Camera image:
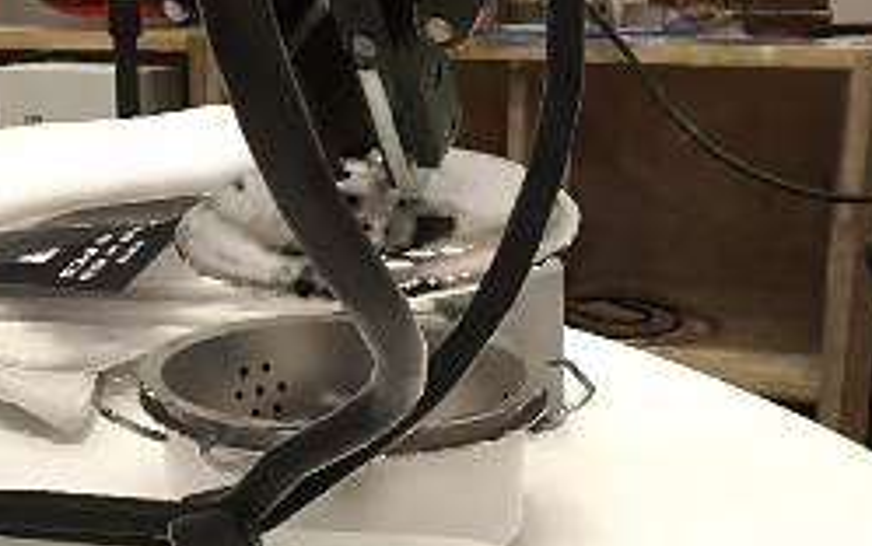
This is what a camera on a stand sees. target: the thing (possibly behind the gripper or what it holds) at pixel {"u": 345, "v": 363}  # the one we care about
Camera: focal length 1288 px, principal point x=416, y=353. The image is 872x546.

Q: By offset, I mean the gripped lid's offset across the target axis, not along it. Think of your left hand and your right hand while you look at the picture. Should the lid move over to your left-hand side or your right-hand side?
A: It should move over to the left-hand side.

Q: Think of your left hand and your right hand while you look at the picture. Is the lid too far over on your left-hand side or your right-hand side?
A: It's too far over on the right-hand side.
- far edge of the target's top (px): x=348, y=313
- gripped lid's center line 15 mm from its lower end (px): x=374, y=163
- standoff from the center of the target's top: 34 mm

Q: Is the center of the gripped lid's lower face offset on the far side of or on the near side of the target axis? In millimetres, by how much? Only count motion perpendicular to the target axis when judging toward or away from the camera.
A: Hard to tell from this view: somewhere between 6 mm to the near side and 7 mm to the far side. I'd look again from closer, or from another side.
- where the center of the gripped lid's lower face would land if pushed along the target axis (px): x=376, y=359

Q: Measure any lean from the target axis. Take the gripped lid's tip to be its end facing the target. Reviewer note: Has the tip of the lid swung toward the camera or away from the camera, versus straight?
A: The tip has swung 10° away from the camera.

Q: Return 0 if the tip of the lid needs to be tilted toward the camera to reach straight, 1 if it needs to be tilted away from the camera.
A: 0
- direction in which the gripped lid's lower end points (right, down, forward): [0.04, 0.90, 0.44]
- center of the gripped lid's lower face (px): x=377, y=223
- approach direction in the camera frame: [-0.02, 0.96, 0.27]
